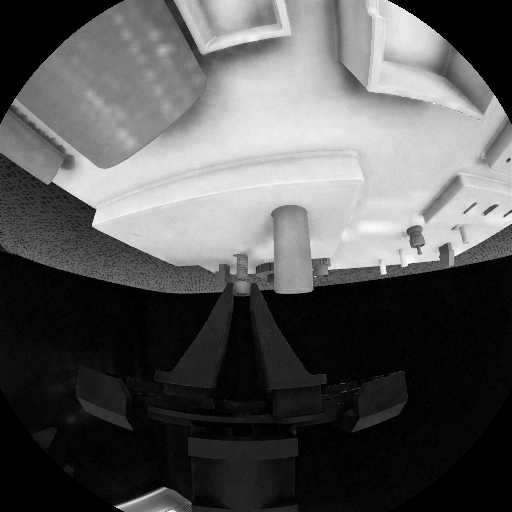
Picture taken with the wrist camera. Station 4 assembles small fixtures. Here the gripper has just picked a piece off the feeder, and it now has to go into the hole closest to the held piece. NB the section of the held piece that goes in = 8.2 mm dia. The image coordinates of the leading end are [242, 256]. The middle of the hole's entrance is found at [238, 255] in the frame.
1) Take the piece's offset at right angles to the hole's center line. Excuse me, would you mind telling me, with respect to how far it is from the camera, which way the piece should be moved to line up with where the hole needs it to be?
Farther from the camera

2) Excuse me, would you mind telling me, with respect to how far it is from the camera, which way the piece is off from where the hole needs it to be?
Too near the camera

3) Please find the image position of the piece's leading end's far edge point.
[242, 258]

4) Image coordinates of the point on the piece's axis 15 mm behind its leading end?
[242, 276]

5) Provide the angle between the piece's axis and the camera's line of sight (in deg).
67

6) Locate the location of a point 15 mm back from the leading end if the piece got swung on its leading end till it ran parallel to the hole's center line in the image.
[242, 276]

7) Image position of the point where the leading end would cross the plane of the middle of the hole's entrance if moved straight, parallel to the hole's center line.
[242, 252]

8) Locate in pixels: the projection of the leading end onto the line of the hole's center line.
[238, 259]
